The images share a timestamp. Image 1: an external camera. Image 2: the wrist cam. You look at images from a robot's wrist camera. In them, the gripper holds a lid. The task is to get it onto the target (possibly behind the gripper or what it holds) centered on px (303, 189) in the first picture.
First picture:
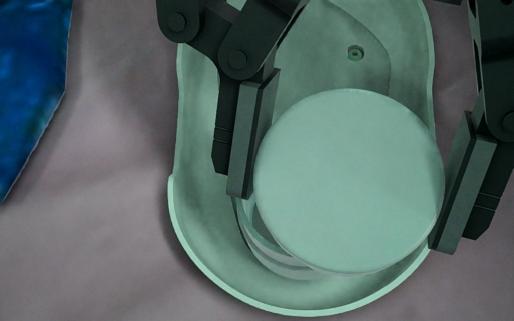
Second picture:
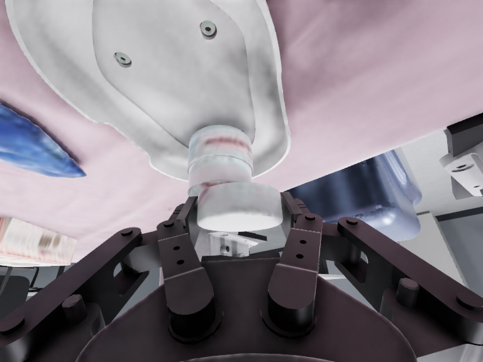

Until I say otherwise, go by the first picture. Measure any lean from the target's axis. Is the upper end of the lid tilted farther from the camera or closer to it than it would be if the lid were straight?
closer
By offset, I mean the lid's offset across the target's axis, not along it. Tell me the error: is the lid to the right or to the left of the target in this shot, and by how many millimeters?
To the right, 13.4 millimeters
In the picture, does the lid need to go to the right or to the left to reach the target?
It needs to go to the left.
